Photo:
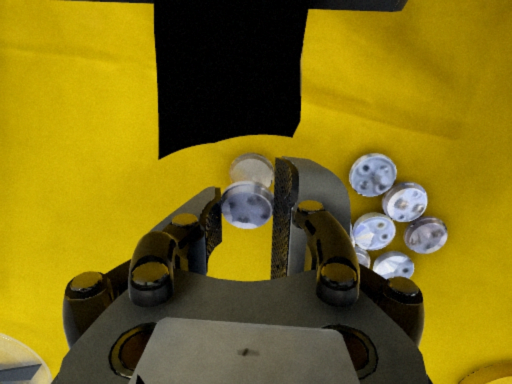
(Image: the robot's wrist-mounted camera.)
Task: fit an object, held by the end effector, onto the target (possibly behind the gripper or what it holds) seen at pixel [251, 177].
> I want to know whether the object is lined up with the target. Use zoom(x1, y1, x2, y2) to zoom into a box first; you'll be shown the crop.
zoom(170, 120, 300, 250)
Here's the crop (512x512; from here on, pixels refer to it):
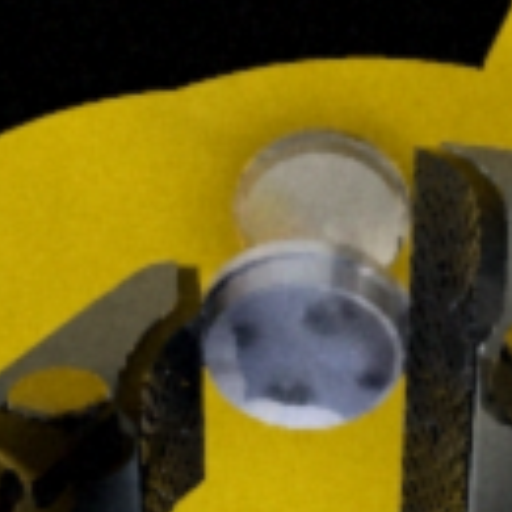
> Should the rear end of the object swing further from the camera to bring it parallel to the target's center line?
no
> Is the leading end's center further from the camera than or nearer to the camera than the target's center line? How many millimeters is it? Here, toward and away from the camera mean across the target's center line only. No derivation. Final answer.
nearer, 4.7 mm
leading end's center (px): (306, 321)
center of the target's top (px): (321, 227)
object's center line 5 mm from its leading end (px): (304, 349)
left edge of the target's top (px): (239, 223)
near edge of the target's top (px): (324, 151)
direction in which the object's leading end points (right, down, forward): [0.02, -0.64, 0.77]
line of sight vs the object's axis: 41°
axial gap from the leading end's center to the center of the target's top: 36.1 mm
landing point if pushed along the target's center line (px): (312, 197)
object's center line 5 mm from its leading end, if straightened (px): (305, 342)
